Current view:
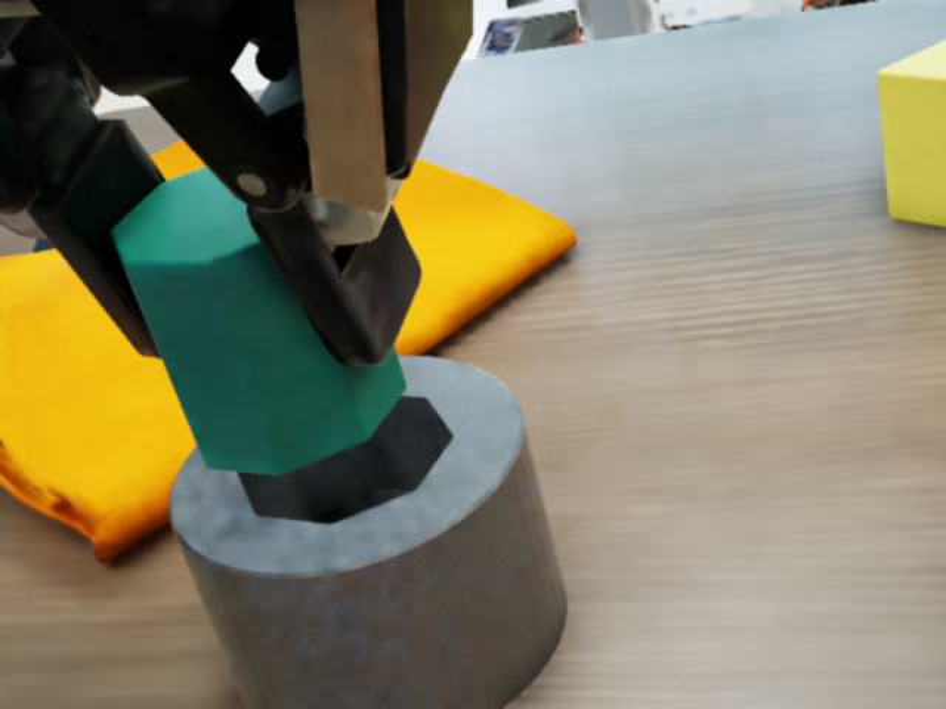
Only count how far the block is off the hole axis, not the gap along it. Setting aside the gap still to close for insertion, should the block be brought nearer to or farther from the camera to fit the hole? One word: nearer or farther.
farther
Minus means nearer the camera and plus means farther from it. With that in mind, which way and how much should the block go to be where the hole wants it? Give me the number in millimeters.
+2.7 mm
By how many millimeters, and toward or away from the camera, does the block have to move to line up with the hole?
2.7 mm away from the camera.
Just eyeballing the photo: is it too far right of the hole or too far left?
It's too far left.
